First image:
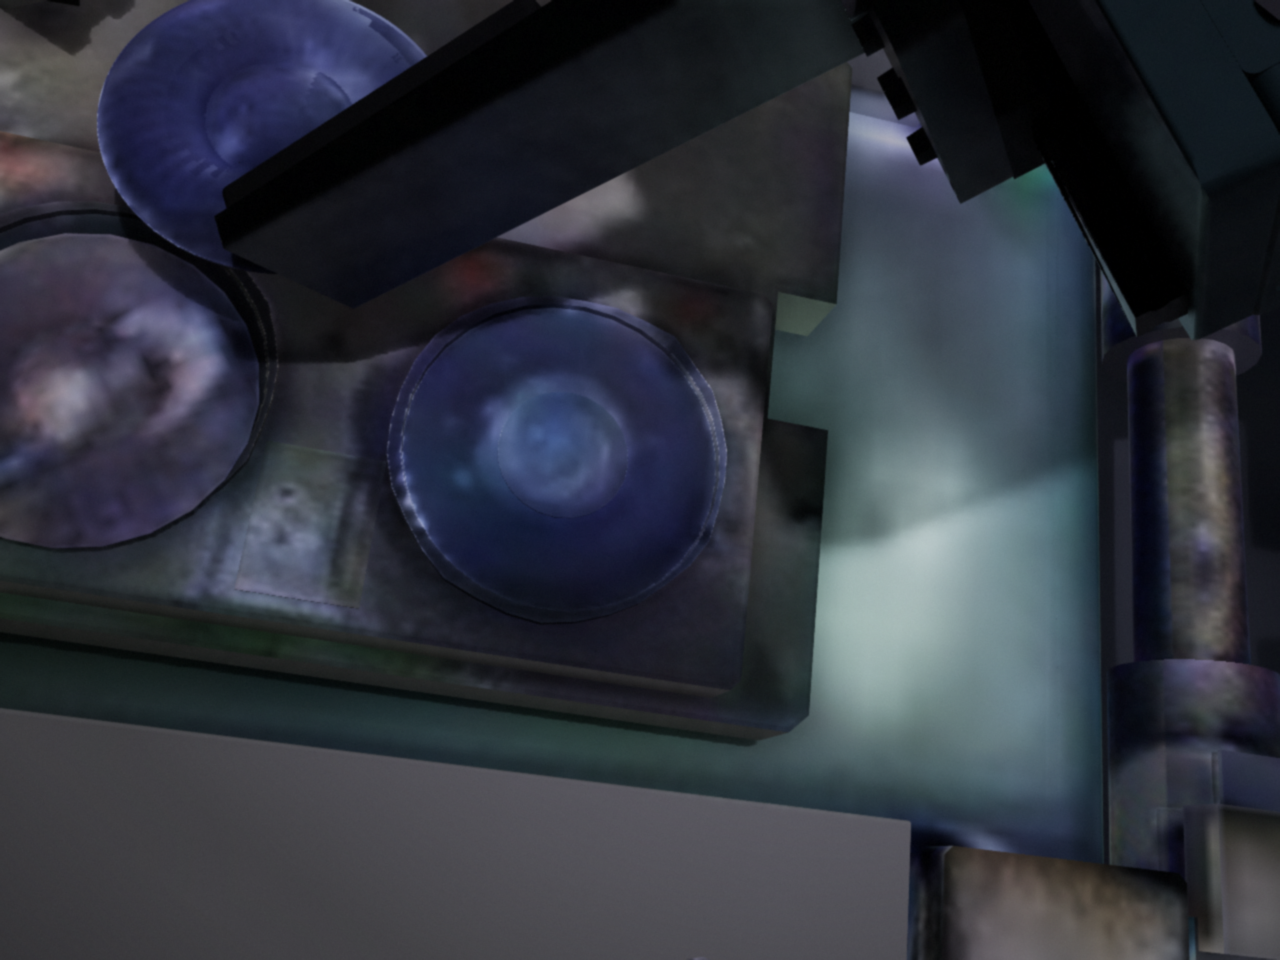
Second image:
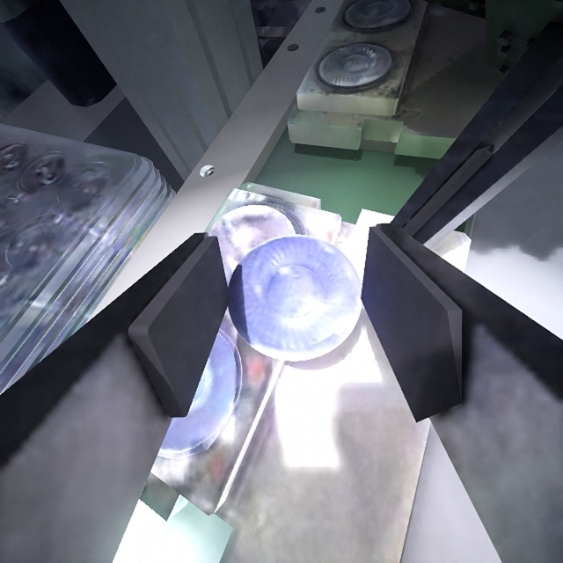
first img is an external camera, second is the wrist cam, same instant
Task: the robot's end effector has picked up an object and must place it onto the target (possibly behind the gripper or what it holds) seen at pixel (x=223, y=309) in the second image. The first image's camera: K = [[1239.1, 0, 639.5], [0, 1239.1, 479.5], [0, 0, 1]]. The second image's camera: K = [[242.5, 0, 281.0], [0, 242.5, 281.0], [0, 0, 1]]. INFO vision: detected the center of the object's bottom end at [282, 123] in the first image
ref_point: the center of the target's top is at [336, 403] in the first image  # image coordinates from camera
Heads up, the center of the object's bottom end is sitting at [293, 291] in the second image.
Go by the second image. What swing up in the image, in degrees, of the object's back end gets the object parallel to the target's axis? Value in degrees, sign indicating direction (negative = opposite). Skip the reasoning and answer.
-1
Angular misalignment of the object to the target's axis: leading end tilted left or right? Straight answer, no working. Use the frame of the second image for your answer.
left
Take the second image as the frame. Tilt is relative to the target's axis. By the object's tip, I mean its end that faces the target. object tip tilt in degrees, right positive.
-5
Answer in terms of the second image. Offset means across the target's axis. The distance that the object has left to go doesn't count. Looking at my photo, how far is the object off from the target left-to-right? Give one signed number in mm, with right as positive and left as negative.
+33 mm
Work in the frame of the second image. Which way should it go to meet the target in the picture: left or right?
Left
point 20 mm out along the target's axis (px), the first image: [337, 349]
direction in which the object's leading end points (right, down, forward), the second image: [0.07, 0.40, 0.91]
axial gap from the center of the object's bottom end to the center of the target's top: 19 mm
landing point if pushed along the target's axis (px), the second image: [298, 307]
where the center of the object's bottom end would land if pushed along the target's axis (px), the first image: [287, 197]
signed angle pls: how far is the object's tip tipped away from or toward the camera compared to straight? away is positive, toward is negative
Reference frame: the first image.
-5°
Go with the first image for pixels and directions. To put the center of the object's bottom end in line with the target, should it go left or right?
right
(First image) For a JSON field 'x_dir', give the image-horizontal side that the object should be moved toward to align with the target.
right
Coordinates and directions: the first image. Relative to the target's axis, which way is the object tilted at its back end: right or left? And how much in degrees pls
2° left
